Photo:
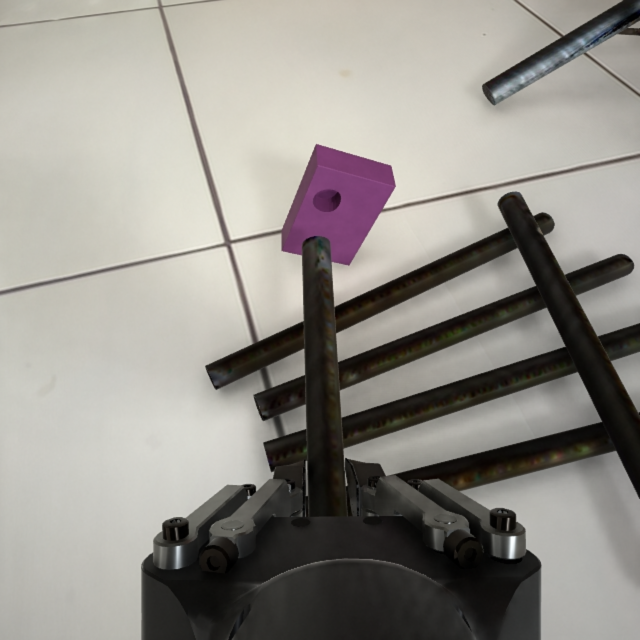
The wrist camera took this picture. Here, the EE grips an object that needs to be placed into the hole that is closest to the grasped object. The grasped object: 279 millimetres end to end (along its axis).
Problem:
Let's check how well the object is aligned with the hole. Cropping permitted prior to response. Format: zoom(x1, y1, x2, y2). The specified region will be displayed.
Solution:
zoom(220, 170, 390, 340)
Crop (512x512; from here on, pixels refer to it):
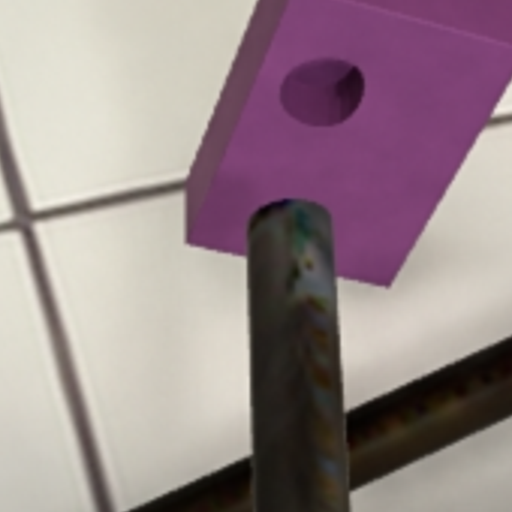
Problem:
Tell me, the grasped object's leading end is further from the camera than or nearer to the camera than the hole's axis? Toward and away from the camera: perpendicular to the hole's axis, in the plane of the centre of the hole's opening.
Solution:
further
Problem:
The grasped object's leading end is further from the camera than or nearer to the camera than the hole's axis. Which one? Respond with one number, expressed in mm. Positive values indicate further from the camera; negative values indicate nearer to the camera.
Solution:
4.5
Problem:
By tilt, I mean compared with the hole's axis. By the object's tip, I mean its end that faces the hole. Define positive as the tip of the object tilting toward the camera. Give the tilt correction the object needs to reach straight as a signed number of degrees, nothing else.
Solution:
-3
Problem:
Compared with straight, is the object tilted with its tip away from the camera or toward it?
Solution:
It's tilted with its tip toward the camera.
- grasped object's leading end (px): [291, 228]
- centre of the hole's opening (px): [323, 92]
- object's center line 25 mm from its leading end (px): [295, 325]
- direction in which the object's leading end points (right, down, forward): [-0.04, -0.84, 0.55]
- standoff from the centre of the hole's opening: 35.4 mm
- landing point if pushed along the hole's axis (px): [283, 112]
